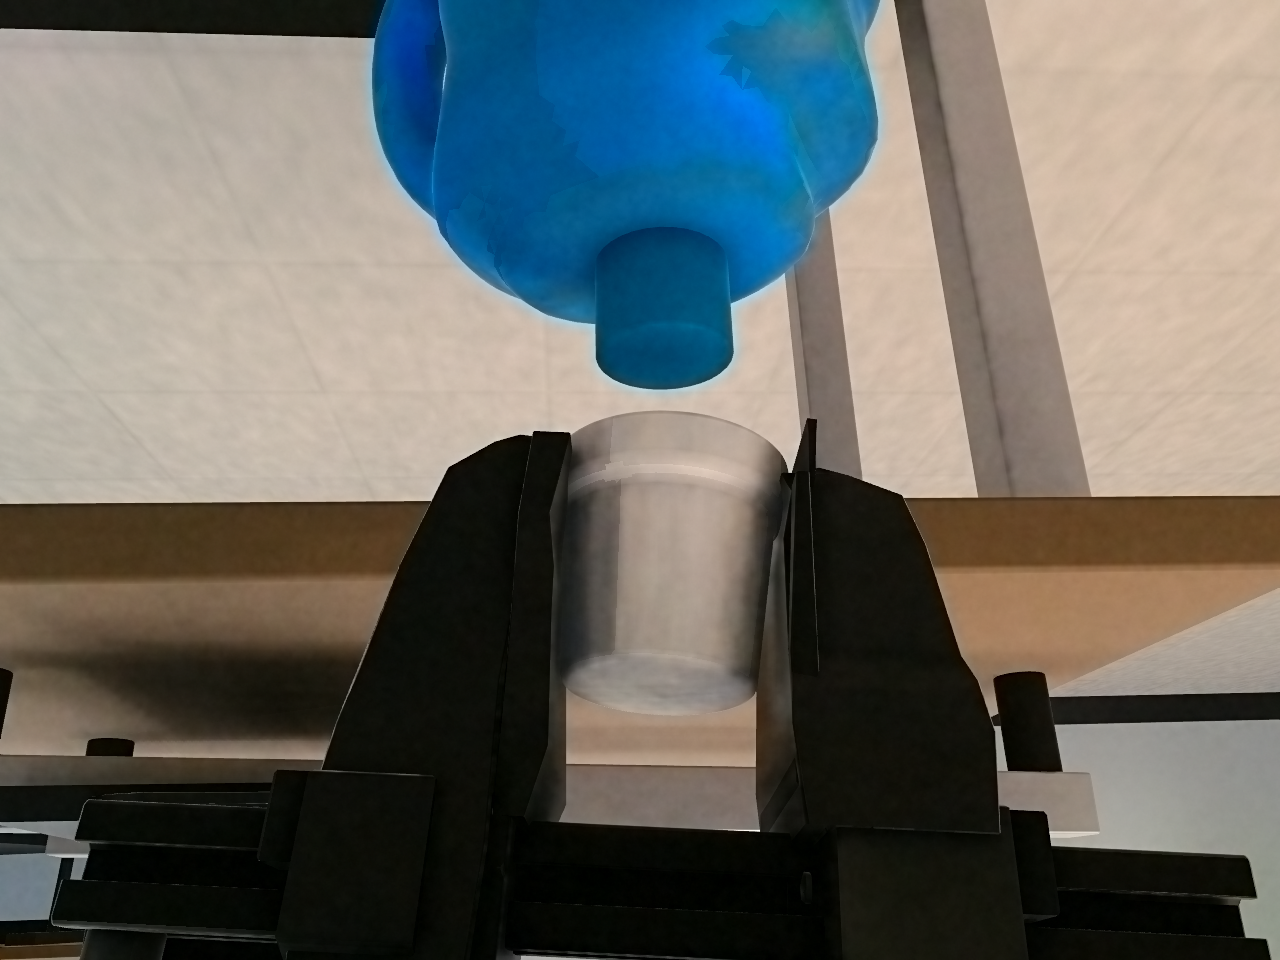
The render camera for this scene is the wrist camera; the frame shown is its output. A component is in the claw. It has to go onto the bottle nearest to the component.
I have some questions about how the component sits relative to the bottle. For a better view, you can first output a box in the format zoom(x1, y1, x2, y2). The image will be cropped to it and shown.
zoom(390, 260, 940, 810)
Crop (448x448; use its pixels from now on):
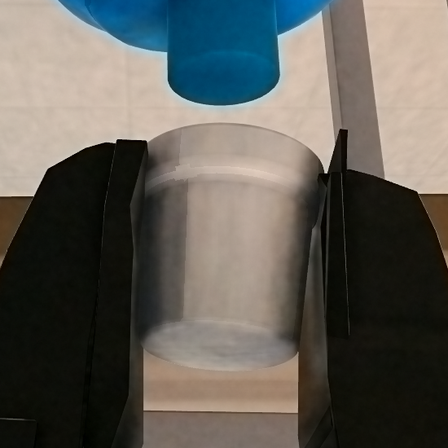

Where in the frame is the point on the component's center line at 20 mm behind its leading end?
(220, 317)

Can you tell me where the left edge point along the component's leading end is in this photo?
(134, 168)

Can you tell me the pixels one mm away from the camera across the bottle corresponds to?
3.6

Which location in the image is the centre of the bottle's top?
(223, 81)

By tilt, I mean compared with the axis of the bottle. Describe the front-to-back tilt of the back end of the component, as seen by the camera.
Leaning toward the camera

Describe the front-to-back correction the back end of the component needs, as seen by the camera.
Leaning away from the camera

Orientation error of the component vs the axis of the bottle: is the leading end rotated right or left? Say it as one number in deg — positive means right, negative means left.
5

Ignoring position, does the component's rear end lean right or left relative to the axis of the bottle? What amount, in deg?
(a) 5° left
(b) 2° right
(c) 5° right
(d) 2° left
a

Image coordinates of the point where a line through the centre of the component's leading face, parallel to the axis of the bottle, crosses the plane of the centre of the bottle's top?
(224, 81)

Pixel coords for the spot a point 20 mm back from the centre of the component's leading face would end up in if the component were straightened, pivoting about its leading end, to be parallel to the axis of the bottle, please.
(236, 322)

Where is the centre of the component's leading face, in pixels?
(228, 171)

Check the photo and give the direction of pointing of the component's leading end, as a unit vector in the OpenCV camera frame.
[0.07, -0.88, 0.47]
